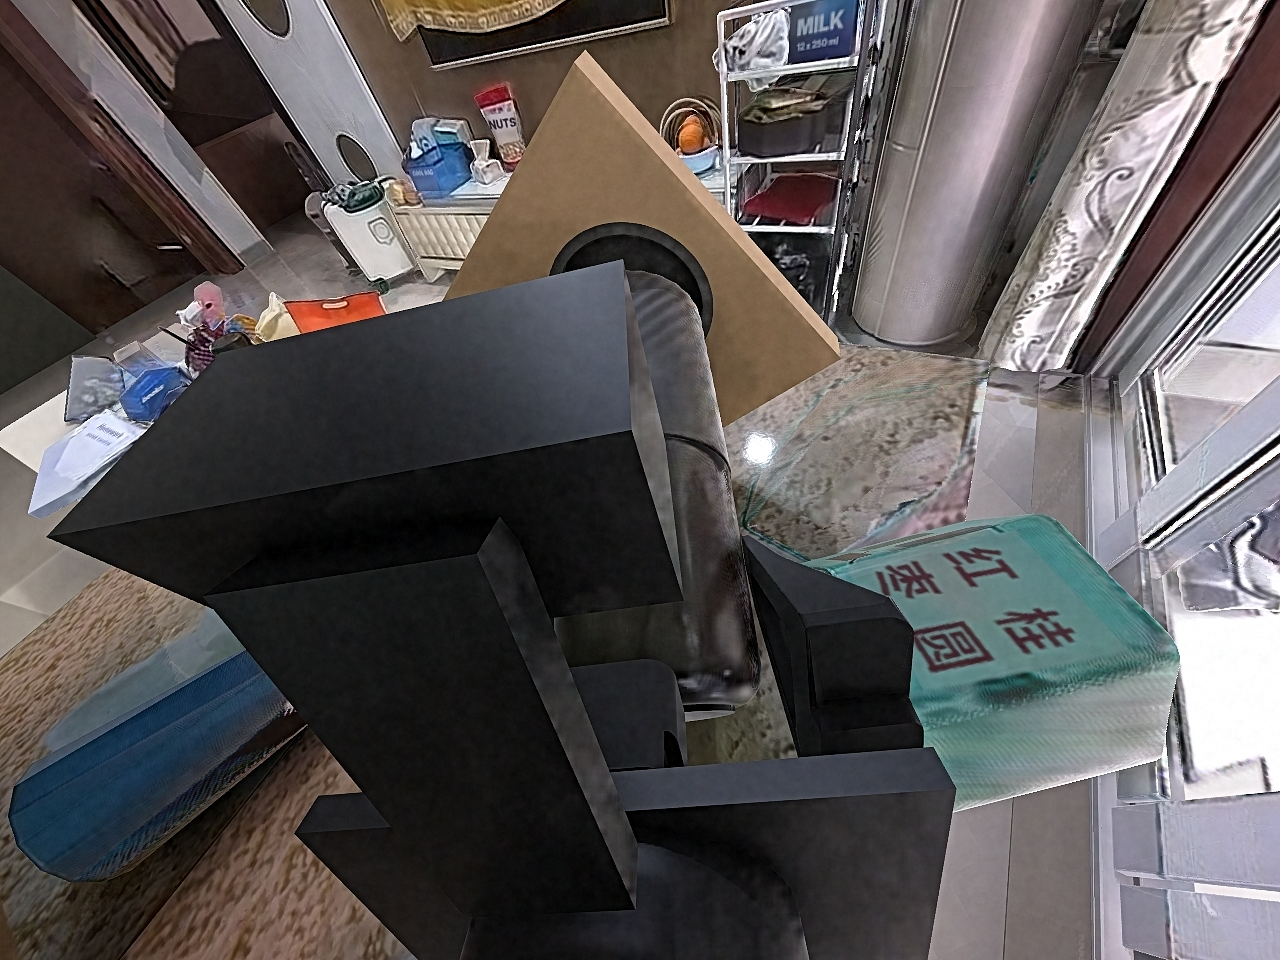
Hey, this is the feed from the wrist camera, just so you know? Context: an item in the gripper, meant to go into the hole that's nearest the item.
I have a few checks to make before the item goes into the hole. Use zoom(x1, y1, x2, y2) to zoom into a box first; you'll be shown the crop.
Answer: zoom(210, 40, 900, 730)
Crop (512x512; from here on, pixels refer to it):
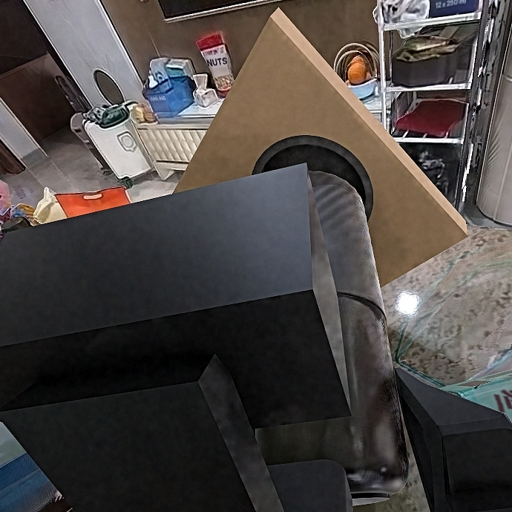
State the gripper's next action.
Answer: Tilt the item's rear end 13 degrees left, pivoting on its leading end. Move the item 2.9 mm left and 2.0 mm farther from the camera. Then slide it straight in.
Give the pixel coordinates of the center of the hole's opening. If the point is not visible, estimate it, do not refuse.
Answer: [311, 200]
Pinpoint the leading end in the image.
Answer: [309, 221]
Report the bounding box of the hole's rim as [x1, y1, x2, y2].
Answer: [258, 144, 365, 243]
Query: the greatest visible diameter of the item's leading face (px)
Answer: 111 px
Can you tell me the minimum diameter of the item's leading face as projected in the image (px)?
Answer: 89 px
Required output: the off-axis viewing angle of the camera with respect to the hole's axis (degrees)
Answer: 34 degrees
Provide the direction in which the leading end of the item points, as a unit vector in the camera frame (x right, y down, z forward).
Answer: [-0.07, -0.85, 0.53]
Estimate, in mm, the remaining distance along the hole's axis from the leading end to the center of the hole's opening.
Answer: 27.8 mm
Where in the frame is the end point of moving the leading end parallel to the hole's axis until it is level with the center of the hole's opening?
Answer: [315, 199]
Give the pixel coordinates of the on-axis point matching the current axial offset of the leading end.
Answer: [305, 222]
